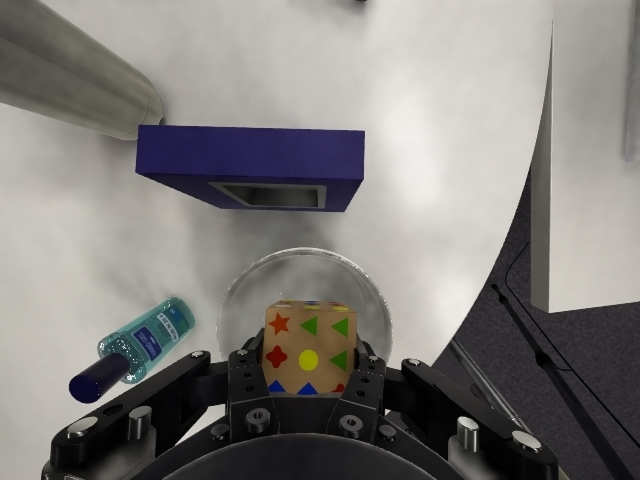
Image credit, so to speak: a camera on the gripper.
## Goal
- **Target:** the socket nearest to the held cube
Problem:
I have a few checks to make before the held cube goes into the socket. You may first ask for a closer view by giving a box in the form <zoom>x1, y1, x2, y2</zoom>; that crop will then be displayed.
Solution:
<zoom>140, 160, 420, 440</zoom>
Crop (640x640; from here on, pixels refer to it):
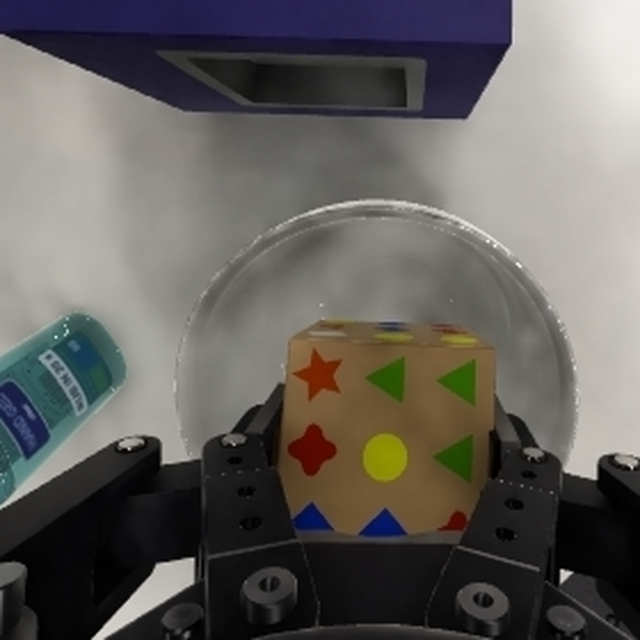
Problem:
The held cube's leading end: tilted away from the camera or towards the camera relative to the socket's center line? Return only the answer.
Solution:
away
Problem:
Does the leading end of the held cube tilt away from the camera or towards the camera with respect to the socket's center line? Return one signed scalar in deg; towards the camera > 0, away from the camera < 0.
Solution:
-7
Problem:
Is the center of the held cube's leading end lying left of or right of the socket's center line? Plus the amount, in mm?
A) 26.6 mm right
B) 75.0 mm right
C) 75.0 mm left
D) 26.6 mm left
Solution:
A
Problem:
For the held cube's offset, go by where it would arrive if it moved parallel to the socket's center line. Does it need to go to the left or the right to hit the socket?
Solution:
left
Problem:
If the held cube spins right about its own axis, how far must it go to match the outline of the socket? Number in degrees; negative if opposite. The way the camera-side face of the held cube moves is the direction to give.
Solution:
-2
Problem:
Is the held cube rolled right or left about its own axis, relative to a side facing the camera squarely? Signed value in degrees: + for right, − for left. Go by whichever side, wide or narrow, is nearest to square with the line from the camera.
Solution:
0
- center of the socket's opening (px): (314, 87)
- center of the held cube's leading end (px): (392, 328)
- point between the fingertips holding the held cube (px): (388, 414)
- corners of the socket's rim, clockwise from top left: (181, 57), (405, 63), (408, 107), (252, 103)
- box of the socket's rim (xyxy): [181, 57, 408, 107]
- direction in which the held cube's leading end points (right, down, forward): [0.03, -0.99, 0.17]
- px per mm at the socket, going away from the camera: 0.8
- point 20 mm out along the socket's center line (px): (312, 150)
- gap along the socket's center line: 74.0 mm
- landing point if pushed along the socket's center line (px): (400, 90)
